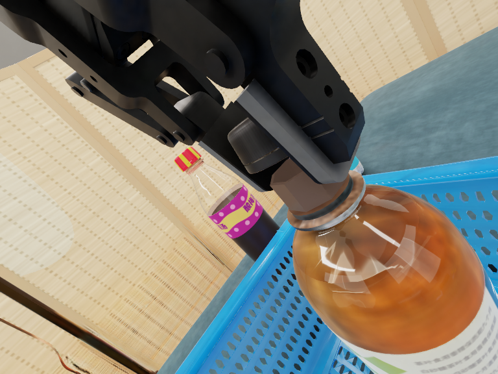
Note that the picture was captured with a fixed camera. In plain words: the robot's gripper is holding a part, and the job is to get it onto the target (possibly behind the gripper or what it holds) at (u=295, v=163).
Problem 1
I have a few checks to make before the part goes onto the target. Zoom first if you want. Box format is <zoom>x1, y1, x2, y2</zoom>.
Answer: <zoom>230, 80, 370, 220</zoom>
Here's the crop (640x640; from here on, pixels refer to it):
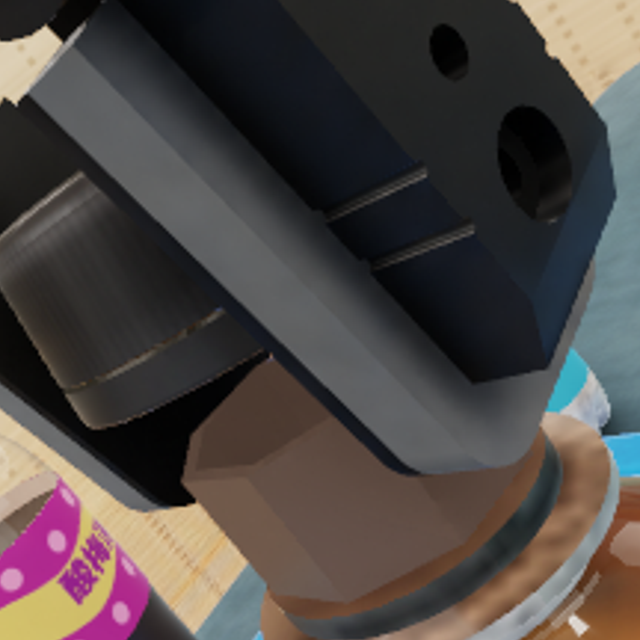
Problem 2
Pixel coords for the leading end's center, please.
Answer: (240, 327)
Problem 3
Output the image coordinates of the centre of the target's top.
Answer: (299, 383)
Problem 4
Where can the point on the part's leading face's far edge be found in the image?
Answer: (226, 309)
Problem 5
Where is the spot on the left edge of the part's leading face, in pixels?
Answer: (87, 422)
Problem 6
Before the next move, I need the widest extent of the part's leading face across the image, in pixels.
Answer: 384
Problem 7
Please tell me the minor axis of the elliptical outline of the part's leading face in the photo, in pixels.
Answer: 55
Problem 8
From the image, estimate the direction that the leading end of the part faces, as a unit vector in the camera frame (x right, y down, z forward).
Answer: [0.55, 0.81, 0.20]
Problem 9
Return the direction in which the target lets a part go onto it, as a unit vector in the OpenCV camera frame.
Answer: [0.64, 0.73, 0.25]
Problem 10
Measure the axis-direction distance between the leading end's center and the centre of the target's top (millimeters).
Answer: 6
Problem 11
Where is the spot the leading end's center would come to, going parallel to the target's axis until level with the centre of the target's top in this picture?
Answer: (284, 384)
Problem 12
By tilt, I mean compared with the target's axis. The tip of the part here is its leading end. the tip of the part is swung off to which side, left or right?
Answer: left
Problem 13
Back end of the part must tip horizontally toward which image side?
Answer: Left
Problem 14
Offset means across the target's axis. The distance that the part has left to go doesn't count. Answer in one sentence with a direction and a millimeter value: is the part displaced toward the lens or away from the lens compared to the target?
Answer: It is displaced 2 mm away from the lens.
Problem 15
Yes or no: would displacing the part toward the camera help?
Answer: Yes
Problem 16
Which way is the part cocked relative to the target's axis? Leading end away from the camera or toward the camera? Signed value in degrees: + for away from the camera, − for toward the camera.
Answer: -4
